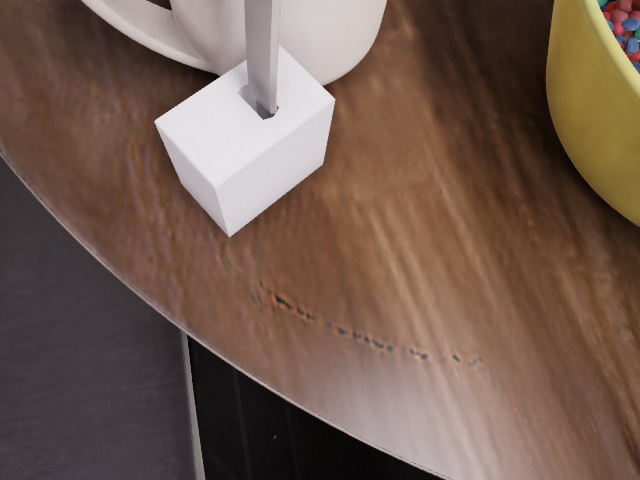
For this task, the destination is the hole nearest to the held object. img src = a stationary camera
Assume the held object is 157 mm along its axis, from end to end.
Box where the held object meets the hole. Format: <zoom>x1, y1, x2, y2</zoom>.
<zoom>170, 0, 340, 170</zoom>
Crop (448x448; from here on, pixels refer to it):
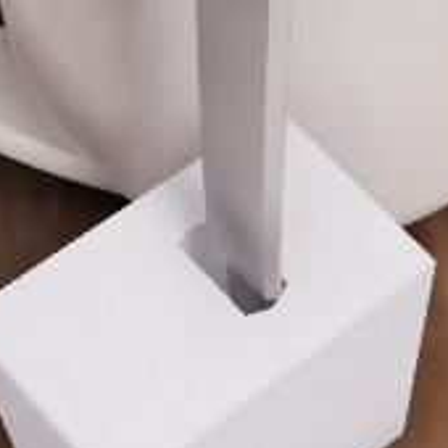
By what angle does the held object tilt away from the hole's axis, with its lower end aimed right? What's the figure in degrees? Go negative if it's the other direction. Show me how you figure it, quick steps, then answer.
Lower end at (246, 269)
30 mm back along its center line: (251, 34)
If it were straight, that would be at (235, 48)
The difference has a component of 16.7 px right
At about 12.57 px/mm, that's 16.7 / 12.57 = 1.3 mm
Its top leans asin(1.3 / 30) = 2° that way, so its lower end points left
Answer: -2
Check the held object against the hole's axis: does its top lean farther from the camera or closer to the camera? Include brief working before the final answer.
If it were straight, the held object would be seen about 35° from end-on
It's seen about 37° from end-on
Its top leans 37 - 35 = 2° farther from the camera, so its lower end points closer to the camera
Answer: farther
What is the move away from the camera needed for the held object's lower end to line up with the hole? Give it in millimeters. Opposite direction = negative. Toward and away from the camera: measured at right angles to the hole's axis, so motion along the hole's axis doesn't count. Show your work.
Lower end at (246, 269), hole at (233, 265)
Gap along the axis ≈ 2.7 mm
Pushed straight in, it lands at (246, 284)
Its miss has a component of 19.8 px closer to the camera
Scale that way ≈ 8.23 px/mm
Offset = 19.8 / 8.23 = 2.4 mm
Answer: +2.4
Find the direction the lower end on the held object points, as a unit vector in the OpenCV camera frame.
[-0.12, 0.36, 0.92]
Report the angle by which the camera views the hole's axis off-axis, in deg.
35°
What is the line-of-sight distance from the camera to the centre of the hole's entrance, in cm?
13.8 cm
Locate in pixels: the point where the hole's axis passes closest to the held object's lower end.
(232, 250)
